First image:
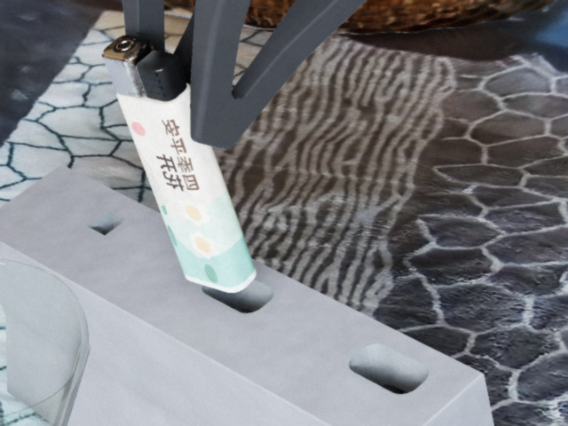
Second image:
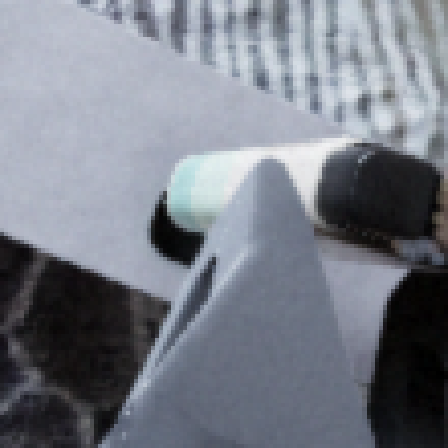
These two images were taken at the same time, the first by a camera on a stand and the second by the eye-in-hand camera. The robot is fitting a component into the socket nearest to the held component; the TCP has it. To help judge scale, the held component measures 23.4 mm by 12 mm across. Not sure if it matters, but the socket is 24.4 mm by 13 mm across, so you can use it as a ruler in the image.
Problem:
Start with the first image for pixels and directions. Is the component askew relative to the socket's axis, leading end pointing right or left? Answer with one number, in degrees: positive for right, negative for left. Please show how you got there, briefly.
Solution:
Leading end at [221, 276]
50 mm back along its center line: [171, 139]
If it were straight, that would be at [181, 140]
The difference has a component of 9.4 px left
At about 3.58 px/mm, that's 9.4 / 3.58 = 2.6 mm
Its rear end leans asin(2.6 / 50) = 3° that way, so its leading end points right
=> 3
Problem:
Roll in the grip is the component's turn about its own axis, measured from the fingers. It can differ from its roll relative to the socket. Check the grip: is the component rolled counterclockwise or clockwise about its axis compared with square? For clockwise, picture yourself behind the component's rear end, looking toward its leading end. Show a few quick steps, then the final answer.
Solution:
Across its leading end, its midline runs from [208, 288] to [233, 263]
Square in the fingers, that would run from [206, 287] to [235, 264]
So it's rolled about 7° counterclockwise
=> Counterclockwise
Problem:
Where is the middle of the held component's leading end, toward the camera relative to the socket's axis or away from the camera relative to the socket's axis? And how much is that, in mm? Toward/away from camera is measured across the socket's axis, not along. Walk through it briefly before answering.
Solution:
The first image: leading end at [221, 276], socket at [237, 290]
The second image: leading end at [236, 204], socket at [220, 238]
Let g be the gap along the axis, d the offset away from the first image's camera, and s the offset to the right in the first image
s ≈ -3.4 mm
In the first image it looks 5.4 mm out along the axis: 0.79 g + 0.62 d = 5.4
In the second image it looks -5.6 mm across the axis (down is positive): 0.75 d + 0.66 s = -5.6
Solving: g = 10.3 mm, d = -4.5 mm
=> Toward, 4.5 mm
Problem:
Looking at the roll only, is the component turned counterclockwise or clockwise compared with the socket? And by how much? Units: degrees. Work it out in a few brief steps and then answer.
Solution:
Across its leading end, its midline runs from [208, 288] to [233, 263]
Matched to the socket, that would run from [206, 287] to [235, 264]
So it's rolled about 7° counterclockwise
=> Counterclockwise, 7°
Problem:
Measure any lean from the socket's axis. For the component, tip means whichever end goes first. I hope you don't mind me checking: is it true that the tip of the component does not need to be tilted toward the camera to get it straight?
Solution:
Yes
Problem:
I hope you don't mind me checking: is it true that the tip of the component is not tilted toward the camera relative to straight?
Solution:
No
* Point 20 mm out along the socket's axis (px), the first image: [222, 239]
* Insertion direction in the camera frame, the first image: [0.21, 0.78, 0.59]
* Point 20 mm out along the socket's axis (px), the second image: [248, 241]
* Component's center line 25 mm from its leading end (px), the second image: [286, 205]
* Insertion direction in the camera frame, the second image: [-0.28, 0.11, 0.95]
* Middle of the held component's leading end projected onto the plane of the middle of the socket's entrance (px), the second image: [222, 204]
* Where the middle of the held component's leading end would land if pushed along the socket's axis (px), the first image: [229, 302]
